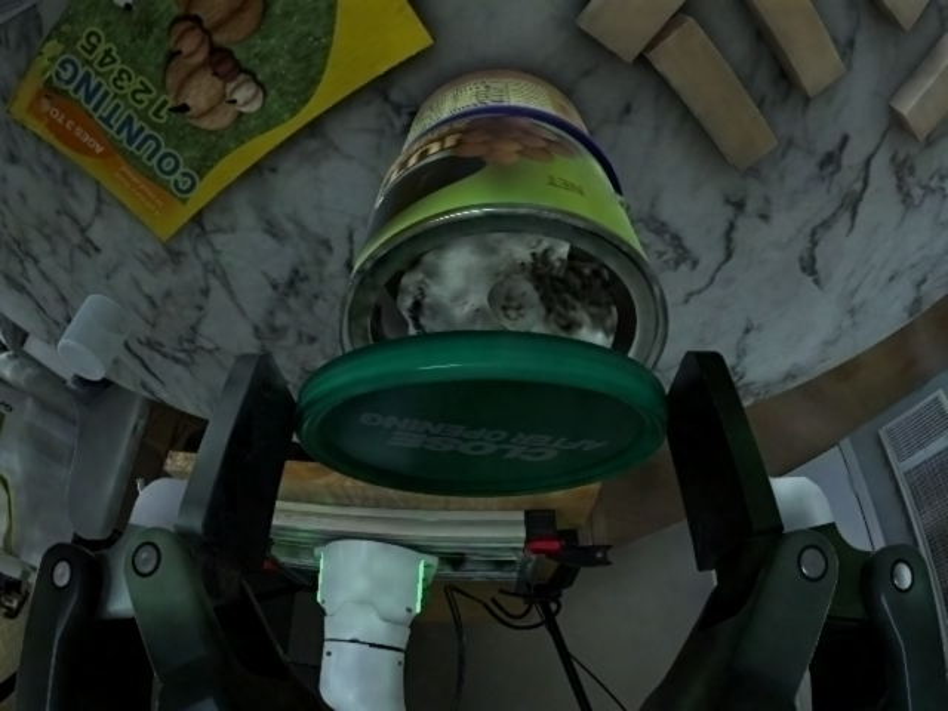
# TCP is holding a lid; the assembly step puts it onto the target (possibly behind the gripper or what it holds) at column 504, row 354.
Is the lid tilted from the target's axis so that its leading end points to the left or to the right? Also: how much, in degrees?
1 degree left

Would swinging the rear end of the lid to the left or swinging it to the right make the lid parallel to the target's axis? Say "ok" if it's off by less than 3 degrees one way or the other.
ok

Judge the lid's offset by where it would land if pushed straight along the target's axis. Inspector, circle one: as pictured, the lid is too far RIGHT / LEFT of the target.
Left

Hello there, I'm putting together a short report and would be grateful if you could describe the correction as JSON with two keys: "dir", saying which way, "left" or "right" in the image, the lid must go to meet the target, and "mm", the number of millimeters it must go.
{"dir": "right", "mm": 6}

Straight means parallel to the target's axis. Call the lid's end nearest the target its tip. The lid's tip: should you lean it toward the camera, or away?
away

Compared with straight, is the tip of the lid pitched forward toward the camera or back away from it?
The tip is pitched forward toward the camera.

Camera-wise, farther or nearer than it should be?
Farther

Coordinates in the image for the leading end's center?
(482, 427)

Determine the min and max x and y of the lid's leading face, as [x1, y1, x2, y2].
[297, 328, 665, 474]

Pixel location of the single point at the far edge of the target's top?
(502, 440)

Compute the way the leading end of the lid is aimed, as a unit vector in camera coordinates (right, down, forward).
[0.00, -0.87, 0.49]

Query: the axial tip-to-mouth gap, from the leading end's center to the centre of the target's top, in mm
18

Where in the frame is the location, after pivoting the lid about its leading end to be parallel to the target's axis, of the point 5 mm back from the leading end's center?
(481, 445)

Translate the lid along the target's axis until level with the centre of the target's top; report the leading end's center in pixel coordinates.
(482, 368)
